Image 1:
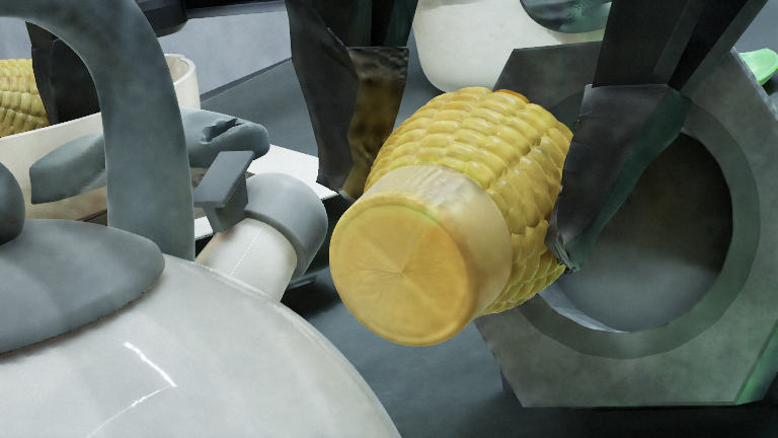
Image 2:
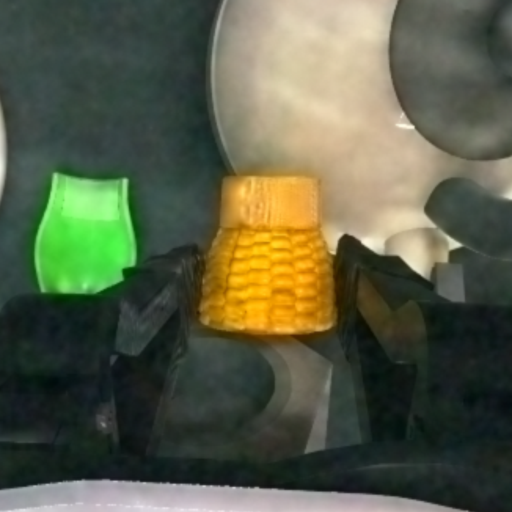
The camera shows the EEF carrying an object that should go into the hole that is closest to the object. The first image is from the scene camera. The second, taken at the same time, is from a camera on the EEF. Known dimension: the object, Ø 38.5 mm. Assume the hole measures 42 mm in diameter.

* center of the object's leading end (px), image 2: (267, 321)
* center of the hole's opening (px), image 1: (620, 220)
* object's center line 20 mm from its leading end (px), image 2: (269, 250)
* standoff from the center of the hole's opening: 23.5 mm

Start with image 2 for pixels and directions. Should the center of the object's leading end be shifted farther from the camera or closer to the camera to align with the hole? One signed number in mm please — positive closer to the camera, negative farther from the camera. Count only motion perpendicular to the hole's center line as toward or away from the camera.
-1.7
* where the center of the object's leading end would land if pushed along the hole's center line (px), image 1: (528, 199)
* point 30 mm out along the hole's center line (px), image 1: (583, 206)

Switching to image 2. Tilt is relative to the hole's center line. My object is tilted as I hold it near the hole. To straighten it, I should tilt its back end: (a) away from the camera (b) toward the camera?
b

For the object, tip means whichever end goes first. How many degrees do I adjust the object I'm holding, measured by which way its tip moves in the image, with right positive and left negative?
3.0°

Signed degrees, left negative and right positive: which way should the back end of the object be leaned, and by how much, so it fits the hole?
-3.0°
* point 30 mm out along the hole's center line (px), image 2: (200, 301)
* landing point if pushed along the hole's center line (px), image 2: (266, 383)
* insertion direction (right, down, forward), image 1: [0.35, 0.08, 0.93]
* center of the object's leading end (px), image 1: (493, 187)
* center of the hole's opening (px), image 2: (206, 380)
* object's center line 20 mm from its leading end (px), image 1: (449, 228)
